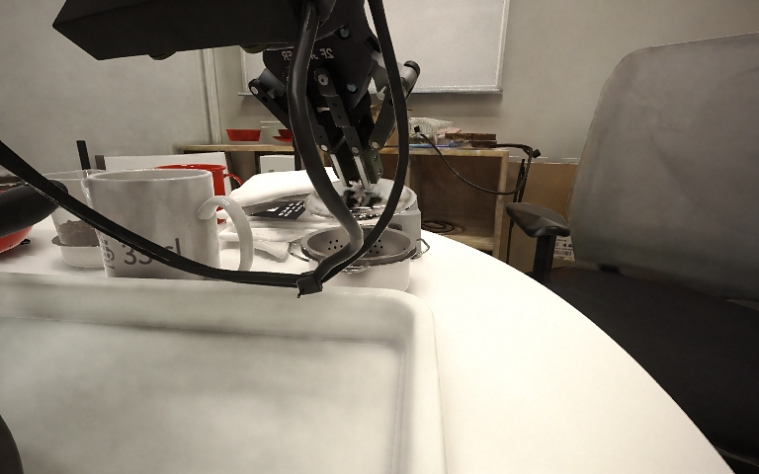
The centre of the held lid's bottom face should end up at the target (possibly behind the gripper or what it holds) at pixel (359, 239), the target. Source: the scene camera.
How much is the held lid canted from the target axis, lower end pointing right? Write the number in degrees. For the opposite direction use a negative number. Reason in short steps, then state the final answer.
Lower end at x=360, y=199
10 mm back along its center line: x=359, y=188
If it were straight, that would be at x=360, y=187
The difference has a component of 0.8 px left
At about 1.17 px/mm, that's 0.8 / 1.17 = 0.7 mm
Its top leans asin(0.7 / 10) = 4° that way, so its lower end points right
Answer: 4
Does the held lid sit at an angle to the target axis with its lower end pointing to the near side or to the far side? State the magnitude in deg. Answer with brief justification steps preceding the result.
If it were straight, the held lid would be seen about 80° from end-on
It's seen about 70° from end-on
Its top leans 80 - 70 = 10° to the near side, so its lower end points to the far side
Answer: far side, 10°
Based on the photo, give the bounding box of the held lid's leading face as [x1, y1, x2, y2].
[303, 182, 416, 221]
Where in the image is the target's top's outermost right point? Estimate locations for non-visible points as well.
x=416, y=239
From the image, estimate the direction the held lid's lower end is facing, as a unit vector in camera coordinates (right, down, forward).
[0.04, 0.90, 0.44]
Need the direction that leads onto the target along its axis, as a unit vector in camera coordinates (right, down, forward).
[-0.02, 0.96, 0.27]
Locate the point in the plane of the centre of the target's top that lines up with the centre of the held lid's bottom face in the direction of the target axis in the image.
x=360, y=237
